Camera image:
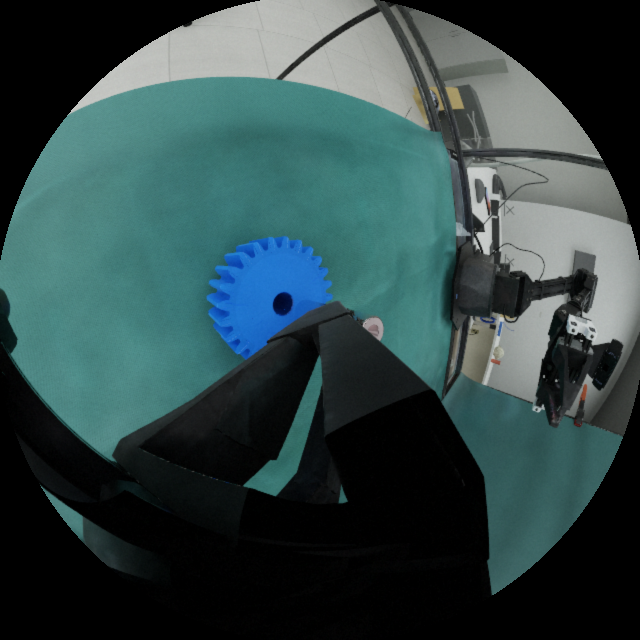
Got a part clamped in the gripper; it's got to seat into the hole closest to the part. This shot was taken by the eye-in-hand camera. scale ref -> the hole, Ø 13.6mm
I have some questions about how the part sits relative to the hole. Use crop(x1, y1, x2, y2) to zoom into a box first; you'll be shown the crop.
crop(230, 260, 330, 360)
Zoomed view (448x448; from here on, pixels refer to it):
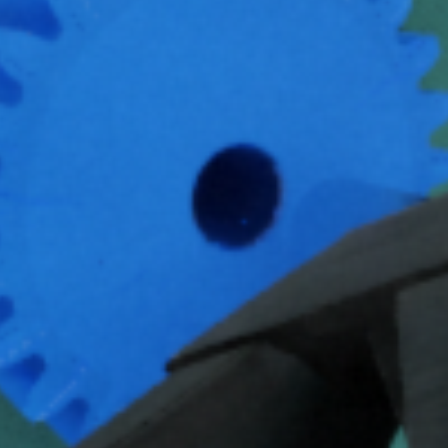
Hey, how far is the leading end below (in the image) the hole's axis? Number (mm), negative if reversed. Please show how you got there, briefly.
Leading end at (334, 227), hole at (239, 197)
Gap along the axis ≈ 21.8 mm
Pushed straight in, it lands at (239, 196)
Its miss has a component of 1.7 px toward the top of the picture
Scale that way ≈ 7.44 px/mm
Offset = 1.7 / 7.44 = 0.2 mm
Answer: -0.2
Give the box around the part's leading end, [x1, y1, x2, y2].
[288, 176, 378, 277]
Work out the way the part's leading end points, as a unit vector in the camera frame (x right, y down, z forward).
[-0.53, -0.19, 0.83]
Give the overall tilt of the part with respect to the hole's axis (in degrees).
8°
